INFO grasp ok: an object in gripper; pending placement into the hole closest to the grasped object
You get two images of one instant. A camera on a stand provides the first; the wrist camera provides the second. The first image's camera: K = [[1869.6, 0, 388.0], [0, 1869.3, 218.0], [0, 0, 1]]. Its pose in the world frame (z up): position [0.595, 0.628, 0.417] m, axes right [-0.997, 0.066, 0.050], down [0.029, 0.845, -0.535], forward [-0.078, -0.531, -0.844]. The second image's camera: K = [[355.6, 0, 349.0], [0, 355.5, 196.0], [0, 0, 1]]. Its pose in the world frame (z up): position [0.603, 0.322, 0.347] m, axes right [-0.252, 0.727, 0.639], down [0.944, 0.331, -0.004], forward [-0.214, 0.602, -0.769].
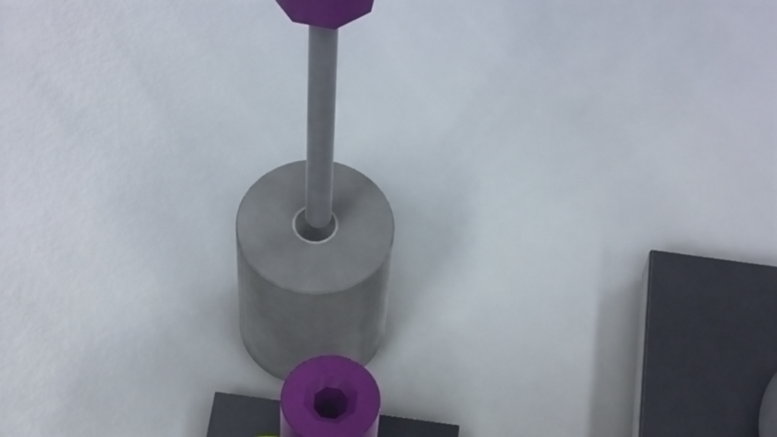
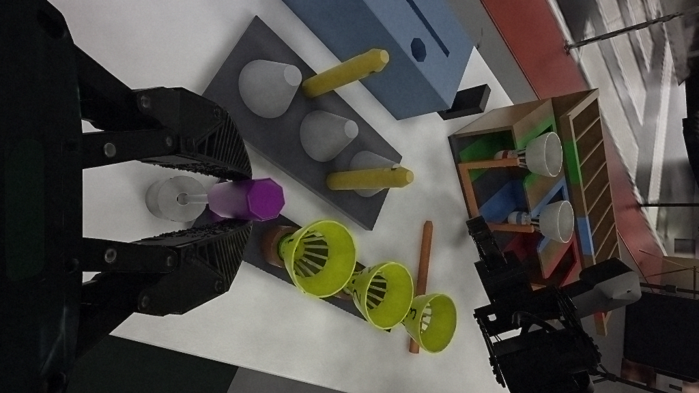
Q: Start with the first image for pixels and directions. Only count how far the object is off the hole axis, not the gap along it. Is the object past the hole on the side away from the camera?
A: No

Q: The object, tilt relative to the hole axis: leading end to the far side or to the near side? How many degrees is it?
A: Near side, 0.6°

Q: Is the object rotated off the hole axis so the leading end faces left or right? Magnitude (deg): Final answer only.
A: Right, 0.2°
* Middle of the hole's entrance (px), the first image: (315,224)
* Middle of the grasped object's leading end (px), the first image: (318,219)
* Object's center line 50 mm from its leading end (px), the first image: (321,90)
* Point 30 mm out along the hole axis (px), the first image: (317,151)
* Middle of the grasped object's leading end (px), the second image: (186,199)
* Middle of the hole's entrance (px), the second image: (183,199)
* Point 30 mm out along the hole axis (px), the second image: (194,199)
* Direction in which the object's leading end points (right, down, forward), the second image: [-0.63, 0.00, 0.78]
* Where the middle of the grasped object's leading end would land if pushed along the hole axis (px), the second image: (185,199)
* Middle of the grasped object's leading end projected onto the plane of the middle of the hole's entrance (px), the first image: (317,229)
